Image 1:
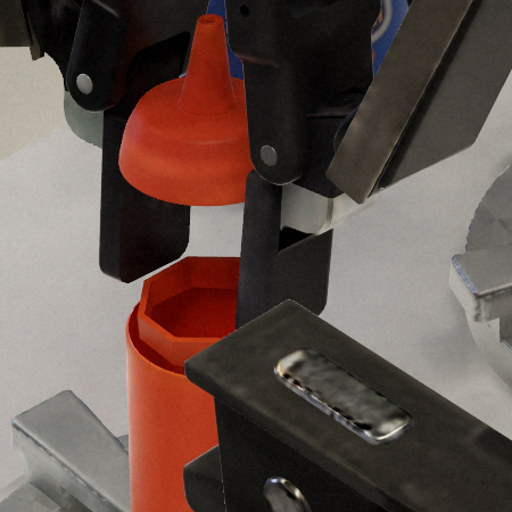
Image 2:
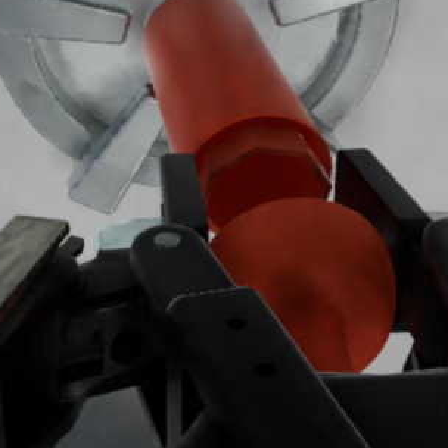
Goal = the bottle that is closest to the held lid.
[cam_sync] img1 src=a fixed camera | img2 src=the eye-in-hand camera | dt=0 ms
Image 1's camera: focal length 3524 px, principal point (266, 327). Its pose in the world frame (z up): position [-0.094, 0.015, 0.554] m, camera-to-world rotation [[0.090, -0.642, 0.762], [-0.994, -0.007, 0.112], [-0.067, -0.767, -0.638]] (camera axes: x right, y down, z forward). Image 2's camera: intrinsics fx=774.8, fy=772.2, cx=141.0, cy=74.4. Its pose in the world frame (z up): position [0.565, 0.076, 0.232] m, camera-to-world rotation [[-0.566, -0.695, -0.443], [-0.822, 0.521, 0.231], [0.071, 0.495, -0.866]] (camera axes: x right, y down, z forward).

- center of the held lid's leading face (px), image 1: (207, 163)
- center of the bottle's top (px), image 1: (207, 298)
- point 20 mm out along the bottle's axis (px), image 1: (199, 221)
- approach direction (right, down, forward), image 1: [0.07, 0.77, 0.64]
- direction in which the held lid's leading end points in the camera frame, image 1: [0.02, 0.84, 0.54]
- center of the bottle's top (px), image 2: (265, 200)
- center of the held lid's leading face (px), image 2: (291, 281)
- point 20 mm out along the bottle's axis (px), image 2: (287, 265)
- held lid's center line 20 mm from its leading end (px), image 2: (318, 361)
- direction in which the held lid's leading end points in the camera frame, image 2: [-0.03, -0.38, 0.92]
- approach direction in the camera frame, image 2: [-0.07, -0.49, 0.87]
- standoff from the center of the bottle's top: 30.1 mm
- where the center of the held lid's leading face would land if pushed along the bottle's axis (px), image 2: (258, 179)
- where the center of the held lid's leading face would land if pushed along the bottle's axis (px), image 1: (218, 280)
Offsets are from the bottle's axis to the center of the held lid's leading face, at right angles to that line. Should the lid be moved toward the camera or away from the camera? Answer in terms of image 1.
toward the camera
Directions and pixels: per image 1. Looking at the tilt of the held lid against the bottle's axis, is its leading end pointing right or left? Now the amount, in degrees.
left, 3.1 deg
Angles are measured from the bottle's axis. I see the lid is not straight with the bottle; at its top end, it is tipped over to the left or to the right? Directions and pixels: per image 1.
It is tipped to the right.
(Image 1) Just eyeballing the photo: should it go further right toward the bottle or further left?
It should go further left.
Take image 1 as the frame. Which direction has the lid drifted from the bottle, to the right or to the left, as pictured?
It has drifted to the right.
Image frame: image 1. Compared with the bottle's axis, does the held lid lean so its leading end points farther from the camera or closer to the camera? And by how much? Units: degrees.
closer, 7.0 deg
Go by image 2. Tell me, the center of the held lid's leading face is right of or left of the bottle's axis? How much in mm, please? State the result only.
0.0 mm
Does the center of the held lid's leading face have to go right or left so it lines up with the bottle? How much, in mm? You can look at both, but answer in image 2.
0.0 mm
